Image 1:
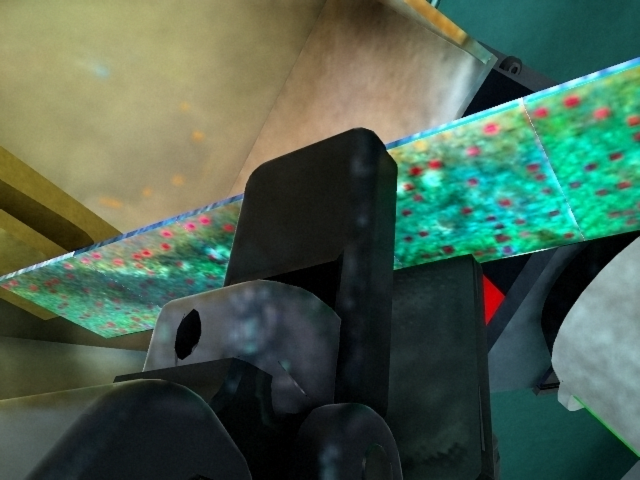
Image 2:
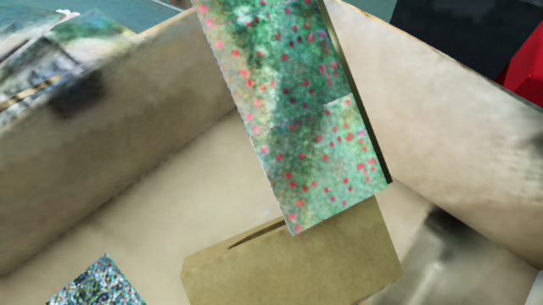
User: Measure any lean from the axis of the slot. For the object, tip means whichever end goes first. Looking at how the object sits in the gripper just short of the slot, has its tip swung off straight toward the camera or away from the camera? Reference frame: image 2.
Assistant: Its tip has swung 6° away from the camera.
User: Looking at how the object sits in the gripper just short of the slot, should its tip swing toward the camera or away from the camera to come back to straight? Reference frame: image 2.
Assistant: Its tip should swing 6° toward the camera.
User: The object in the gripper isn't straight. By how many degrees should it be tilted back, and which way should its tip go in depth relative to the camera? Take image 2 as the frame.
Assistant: 6°, tip toward the camera
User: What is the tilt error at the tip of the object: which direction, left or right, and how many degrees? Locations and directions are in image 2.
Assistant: Right, 2°
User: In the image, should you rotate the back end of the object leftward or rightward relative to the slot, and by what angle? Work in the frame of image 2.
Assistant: Rightward, 2°
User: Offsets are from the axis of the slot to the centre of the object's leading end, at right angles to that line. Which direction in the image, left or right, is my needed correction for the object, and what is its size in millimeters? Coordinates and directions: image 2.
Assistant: Left, 19.5 mm
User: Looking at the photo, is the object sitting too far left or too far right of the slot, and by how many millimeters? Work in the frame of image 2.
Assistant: Too far right, 19.5 mm
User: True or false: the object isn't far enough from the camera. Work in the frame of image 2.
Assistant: True
